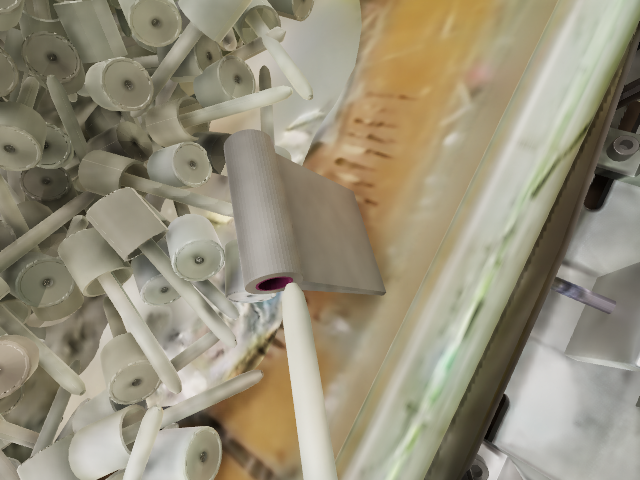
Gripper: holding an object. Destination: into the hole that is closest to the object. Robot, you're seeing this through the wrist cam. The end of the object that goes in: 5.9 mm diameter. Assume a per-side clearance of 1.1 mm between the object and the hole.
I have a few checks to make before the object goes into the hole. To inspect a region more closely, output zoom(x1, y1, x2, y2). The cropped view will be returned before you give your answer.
zoom(180, 180, 410, 410)
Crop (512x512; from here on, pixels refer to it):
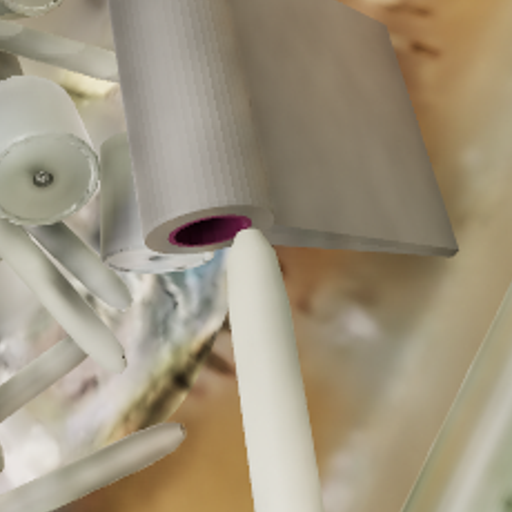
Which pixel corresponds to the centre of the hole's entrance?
(210, 231)
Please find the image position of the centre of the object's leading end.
(247, 229)
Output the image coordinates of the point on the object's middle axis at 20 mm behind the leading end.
(278, 435)
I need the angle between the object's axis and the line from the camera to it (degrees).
68°
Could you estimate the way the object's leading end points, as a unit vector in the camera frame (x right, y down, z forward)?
[-0.18, -0.86, 0.47]
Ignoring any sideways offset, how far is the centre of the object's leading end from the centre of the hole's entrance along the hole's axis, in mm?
2.7 mm
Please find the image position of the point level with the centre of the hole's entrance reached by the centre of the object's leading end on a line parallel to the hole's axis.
(242, 205)
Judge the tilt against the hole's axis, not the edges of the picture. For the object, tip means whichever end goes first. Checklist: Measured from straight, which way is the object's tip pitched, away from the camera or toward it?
The tip is pitched 3° away from the camera.
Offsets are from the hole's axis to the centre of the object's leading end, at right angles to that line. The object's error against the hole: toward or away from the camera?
Toward
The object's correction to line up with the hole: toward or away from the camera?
Away
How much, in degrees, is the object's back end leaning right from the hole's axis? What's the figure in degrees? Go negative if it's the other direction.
-3
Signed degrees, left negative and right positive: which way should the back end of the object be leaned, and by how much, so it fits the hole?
+3°
